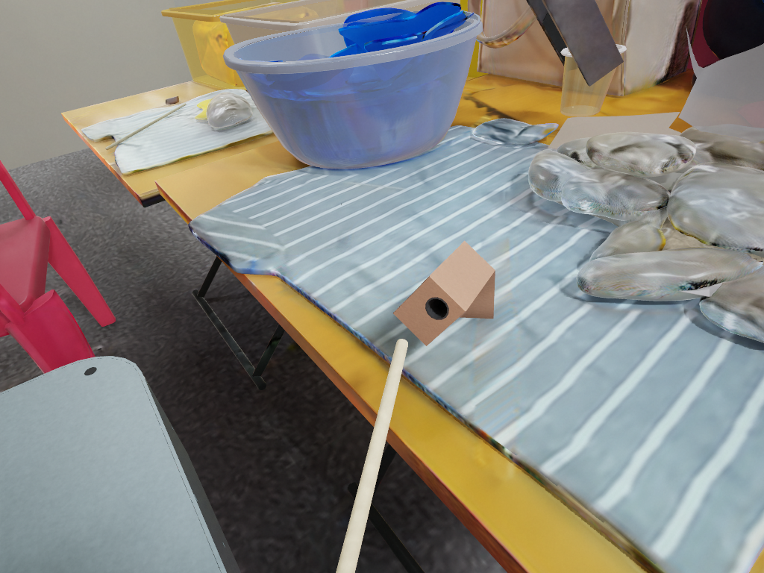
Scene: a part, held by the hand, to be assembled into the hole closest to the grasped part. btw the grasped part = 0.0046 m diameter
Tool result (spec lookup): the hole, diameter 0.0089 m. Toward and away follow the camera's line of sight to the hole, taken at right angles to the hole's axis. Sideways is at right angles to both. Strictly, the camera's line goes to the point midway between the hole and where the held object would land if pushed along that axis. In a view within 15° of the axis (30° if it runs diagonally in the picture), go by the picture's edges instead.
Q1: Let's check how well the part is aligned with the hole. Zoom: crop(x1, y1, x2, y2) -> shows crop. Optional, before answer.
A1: crop(350, 270, 470, 390)
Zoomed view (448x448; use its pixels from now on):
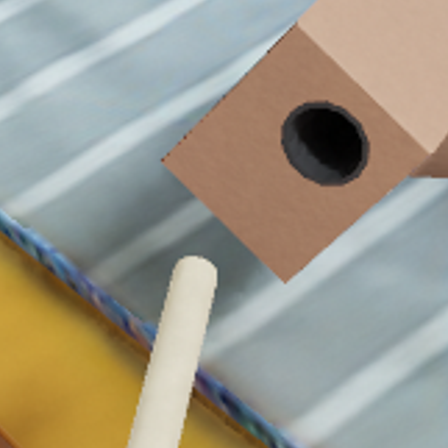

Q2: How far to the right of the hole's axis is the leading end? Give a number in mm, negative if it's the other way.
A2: -1.9

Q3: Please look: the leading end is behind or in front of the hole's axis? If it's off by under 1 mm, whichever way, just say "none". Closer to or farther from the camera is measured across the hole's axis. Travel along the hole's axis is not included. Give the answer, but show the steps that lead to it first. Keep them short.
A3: Leading end at [197, 266], hole at [324, 144]
Gap along the axis ≈ 18.8 mm
Pushed straight in, it lands at [265, 188]
Its miss has a component of 72.2 px away from the viewer
Scale that way ≈ 7.42 px/mm
Offset = 72.2 / 7.42 = 9.7 mm
Final answer: behind

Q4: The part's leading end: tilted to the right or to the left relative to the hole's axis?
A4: left
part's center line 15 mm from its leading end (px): [172, 368]
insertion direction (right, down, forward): [0.44, -0.38, 0.81]
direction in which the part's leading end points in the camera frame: [0.20, -0.58, 0.79]
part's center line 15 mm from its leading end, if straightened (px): [135, 338]
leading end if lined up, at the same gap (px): [260, 221]
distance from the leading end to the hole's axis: 9.9 mm
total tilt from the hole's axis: 18 deg
